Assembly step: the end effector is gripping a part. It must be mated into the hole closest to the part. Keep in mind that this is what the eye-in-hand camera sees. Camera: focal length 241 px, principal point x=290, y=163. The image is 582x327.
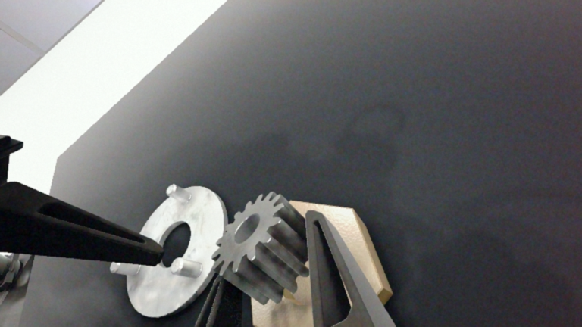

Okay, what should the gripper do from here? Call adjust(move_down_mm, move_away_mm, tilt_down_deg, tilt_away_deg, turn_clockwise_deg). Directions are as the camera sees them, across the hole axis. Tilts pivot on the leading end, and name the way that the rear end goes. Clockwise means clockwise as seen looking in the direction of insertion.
adjust(-1.3, 9.3, 14, -22, 0)
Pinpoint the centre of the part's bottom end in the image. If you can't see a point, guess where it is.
x=282, y=259
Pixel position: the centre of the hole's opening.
x=303, y=265
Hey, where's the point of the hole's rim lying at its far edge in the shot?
x=276, y=253
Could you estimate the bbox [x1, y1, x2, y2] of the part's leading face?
[250, 222, 318, 305]
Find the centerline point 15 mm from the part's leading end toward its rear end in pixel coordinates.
x=262, y=241
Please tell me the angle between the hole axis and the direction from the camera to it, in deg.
26°
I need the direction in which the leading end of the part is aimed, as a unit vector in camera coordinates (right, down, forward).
[0.61, 0.69, 0.39]
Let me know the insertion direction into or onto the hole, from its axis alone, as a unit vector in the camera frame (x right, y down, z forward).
[0.45, 0.49, 0.75]
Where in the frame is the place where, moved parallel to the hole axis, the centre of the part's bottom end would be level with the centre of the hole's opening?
x=316, y=272
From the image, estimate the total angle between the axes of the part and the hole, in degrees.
26°
